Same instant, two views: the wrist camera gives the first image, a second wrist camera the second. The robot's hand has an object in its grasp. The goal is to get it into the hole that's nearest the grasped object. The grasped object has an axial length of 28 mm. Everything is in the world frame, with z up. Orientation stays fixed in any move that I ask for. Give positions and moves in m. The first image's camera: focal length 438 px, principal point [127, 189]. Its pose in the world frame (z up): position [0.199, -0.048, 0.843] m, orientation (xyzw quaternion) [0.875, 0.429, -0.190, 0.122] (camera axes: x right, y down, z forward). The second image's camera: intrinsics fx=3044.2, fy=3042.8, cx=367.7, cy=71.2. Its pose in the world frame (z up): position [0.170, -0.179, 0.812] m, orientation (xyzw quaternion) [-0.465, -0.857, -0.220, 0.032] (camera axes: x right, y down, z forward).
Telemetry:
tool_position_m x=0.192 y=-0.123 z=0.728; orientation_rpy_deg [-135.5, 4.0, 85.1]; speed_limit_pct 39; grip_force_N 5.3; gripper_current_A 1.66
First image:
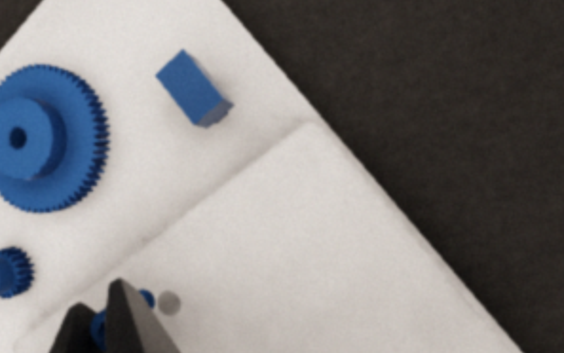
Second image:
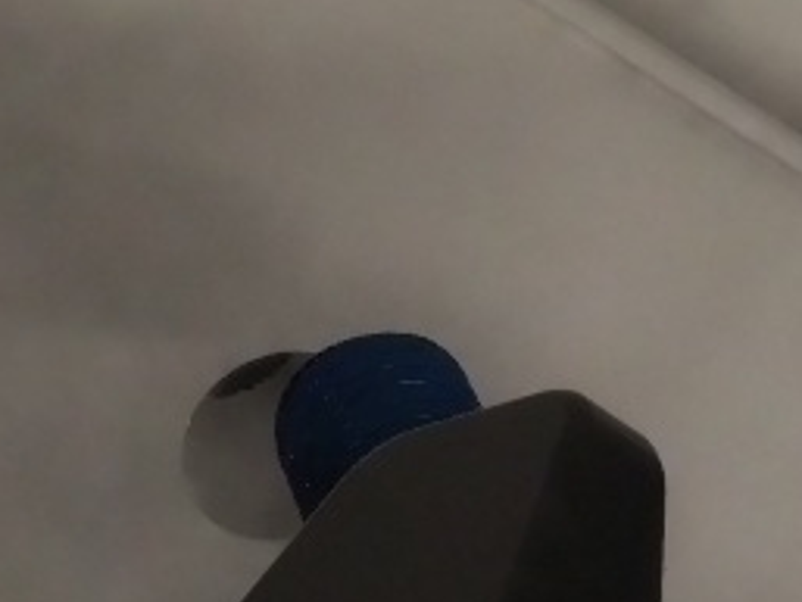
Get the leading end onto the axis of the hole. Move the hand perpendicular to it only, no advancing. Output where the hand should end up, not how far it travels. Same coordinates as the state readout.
x=0.198 y=-0.121 z=0.728
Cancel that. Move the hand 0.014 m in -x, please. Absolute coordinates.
x=0.178 y=-0.123 z=0.728
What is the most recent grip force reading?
5.3 N
